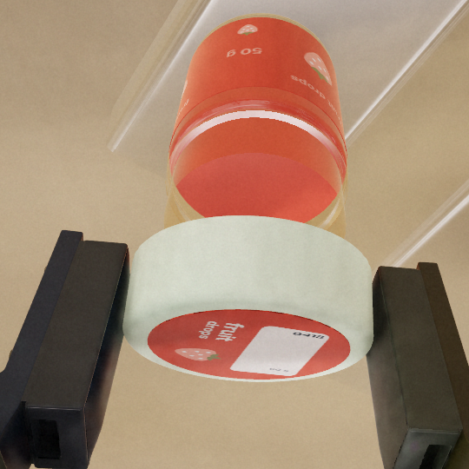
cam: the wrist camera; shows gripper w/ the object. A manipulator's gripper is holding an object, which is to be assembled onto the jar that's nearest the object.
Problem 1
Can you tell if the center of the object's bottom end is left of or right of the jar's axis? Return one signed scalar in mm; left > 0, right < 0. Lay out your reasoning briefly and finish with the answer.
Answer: Leading end at (253, 274), jar at (255, 229)
Gap along the axis ≈ 19.4 mm
Pushed straight on, it lands at (256, 222)
Its miss has a component of 0.5 px right
Scale that way ≈ 3.87 px/mm
Offset = 0.5 / 3.87 = 0.1 mm
=> -0.1

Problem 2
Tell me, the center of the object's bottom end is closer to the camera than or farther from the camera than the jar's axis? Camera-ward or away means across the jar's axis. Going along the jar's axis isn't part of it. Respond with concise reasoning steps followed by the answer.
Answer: Leading end at (253, 274), jar at (255, 229)
Gap along the axis ≈ 19.4 mm
Pushed straight on, it lands at (256, 222)
Its miss has a component of 7.1 px closer to the camera
Scale that way ≈ 2.96 px/mm
Offset = 7.1 / 2.96 = 2.4 mm
=> closer

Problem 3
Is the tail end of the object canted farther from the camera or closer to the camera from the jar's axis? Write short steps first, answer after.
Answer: If it were straight, the object would be seen about 44° from end-on
It's seen about 65° from end-on
Its tail end leans 65 - 44 = 21° farther from the camera, so its leading end points closer to the camera
=> farther

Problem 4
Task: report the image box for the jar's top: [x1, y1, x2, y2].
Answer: [163, 152, 345, 292]

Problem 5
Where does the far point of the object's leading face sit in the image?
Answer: (250, 318)

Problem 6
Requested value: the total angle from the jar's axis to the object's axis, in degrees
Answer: 20 degrees
